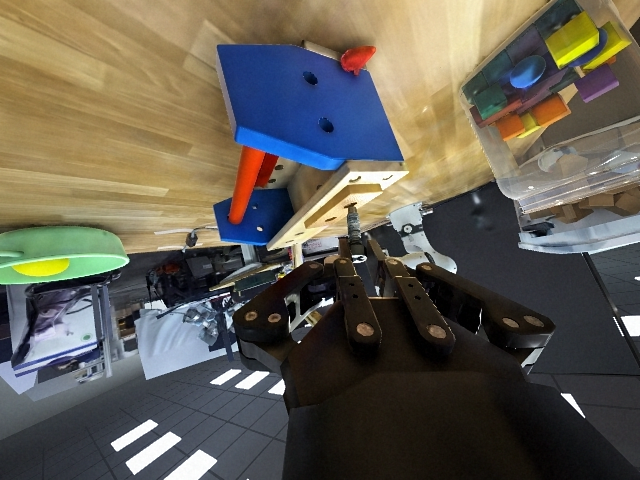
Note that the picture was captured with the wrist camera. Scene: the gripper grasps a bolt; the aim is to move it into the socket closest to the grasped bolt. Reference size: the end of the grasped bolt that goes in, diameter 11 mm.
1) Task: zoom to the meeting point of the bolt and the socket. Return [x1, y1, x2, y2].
[290, 170, 390, 270]
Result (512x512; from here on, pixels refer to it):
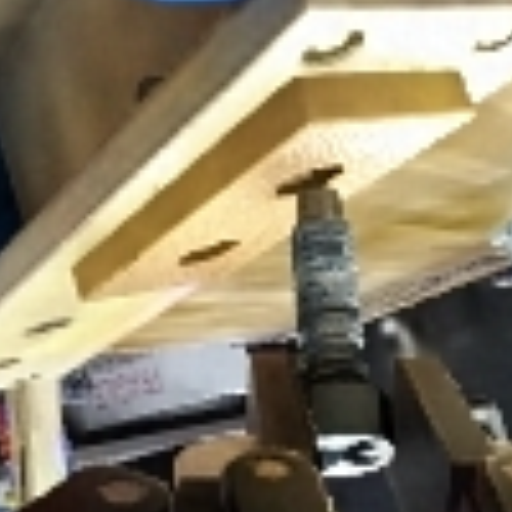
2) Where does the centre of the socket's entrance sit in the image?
(309, 182)
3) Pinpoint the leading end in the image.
(318, 196)
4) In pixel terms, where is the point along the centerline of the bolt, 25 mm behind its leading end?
(328, 316)
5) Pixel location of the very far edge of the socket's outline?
(312, 190)
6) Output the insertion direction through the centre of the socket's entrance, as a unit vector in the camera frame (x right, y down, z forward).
[-0.29, -0.95, 0.15]
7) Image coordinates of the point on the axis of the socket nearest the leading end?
(314, 197)
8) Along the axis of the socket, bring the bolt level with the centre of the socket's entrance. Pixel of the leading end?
(312, 181)
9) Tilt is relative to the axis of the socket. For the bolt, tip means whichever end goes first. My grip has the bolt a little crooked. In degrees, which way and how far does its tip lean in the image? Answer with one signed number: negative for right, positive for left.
-11.5°
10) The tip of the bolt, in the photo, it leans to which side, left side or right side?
right
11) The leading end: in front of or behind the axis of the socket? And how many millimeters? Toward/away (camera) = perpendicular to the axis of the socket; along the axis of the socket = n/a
Hard to tell from this view: probably between 4.0 mm in front and 12.0 mm behind. I'd look again from closer, or from another side.
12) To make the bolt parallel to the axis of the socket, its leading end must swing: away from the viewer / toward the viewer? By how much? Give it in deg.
Toward, 20.2°
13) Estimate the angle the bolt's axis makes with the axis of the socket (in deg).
23.1°
